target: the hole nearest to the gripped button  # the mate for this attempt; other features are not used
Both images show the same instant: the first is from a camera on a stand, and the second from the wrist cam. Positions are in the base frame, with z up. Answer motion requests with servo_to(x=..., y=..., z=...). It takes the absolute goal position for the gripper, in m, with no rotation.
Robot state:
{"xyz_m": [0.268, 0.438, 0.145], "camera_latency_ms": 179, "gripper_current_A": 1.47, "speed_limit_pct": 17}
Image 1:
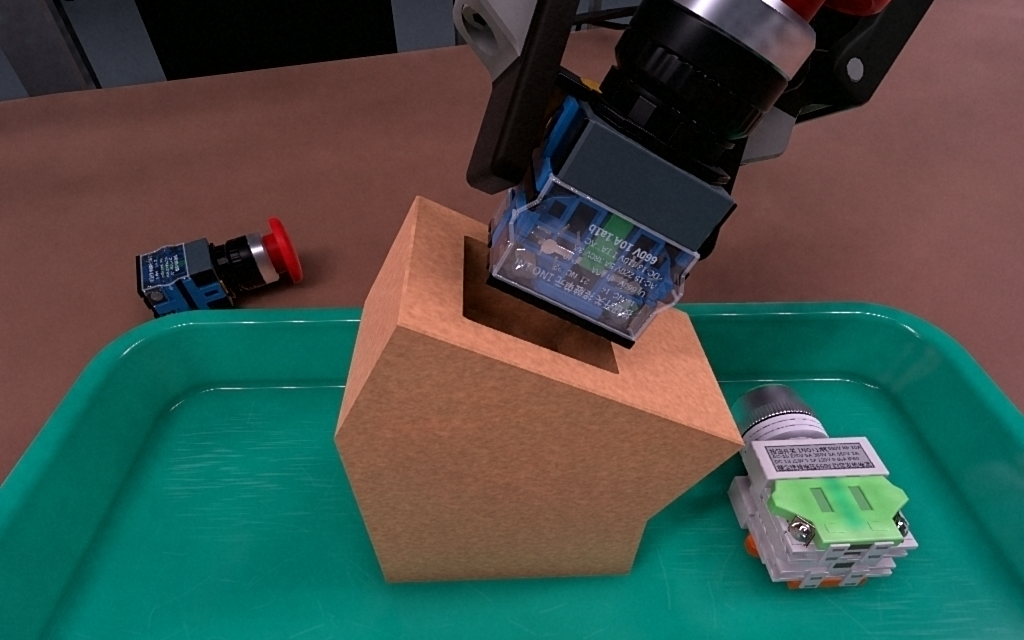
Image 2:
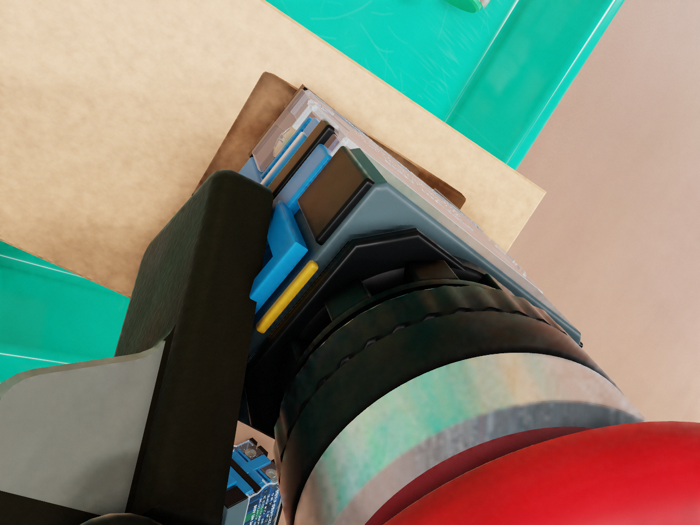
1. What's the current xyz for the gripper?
[0.268, 0.438, 0.145]

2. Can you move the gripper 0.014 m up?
servo_to(x=0.268, y=0.438, z=0.159)
